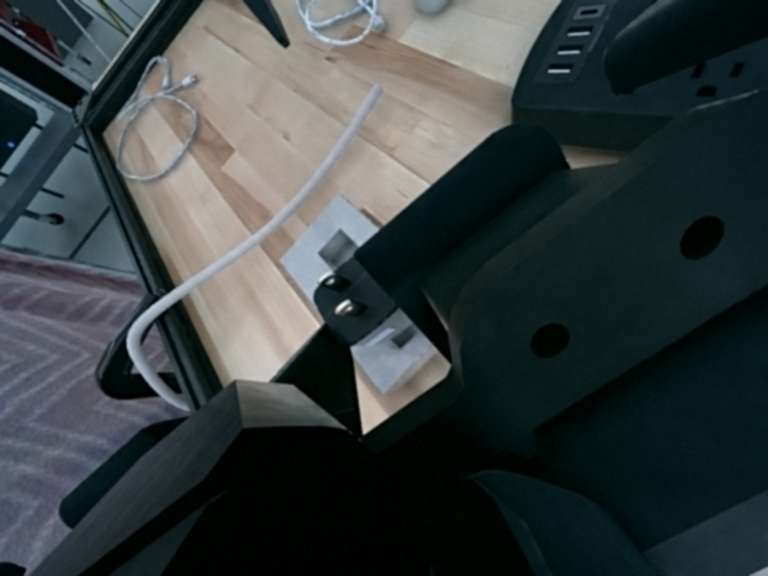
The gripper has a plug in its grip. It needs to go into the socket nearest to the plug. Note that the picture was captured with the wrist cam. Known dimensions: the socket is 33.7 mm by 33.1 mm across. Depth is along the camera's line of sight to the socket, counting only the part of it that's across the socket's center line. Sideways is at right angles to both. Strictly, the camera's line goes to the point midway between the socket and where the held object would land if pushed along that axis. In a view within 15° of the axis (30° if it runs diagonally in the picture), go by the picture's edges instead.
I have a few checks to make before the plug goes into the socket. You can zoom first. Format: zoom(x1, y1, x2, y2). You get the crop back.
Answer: zoom(280, 190, 470, 380)
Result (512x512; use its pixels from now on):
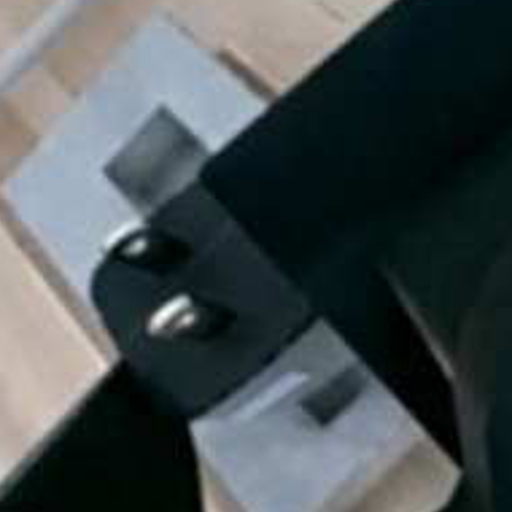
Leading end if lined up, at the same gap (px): [293, 321]
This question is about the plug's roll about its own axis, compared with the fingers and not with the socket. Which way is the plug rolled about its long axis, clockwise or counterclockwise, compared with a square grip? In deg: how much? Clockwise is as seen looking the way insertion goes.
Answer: 0 degrees
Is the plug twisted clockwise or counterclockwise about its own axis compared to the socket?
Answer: Clockwise
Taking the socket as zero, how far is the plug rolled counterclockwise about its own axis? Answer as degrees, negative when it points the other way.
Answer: -8
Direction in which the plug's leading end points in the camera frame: [0.33, 0.18, 0.93]
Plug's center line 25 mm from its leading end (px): [232, 303]
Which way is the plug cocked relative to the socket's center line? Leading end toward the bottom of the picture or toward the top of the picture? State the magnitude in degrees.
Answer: 2 degrees up
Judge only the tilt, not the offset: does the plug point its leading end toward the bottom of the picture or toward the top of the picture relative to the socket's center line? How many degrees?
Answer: 2 degrees up
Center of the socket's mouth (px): [314, 330]
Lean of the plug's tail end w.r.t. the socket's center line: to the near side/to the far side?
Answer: Near side
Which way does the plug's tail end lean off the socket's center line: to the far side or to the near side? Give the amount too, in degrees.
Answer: 3 degrees to the near side
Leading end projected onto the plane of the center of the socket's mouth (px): [304, 329]
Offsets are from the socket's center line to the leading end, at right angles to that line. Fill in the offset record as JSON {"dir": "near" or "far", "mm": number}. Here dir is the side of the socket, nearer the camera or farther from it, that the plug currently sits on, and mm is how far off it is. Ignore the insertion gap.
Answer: {"dir": "far", "mm": 2.2}
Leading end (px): [282, 320]
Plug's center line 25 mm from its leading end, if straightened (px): [228, 296]
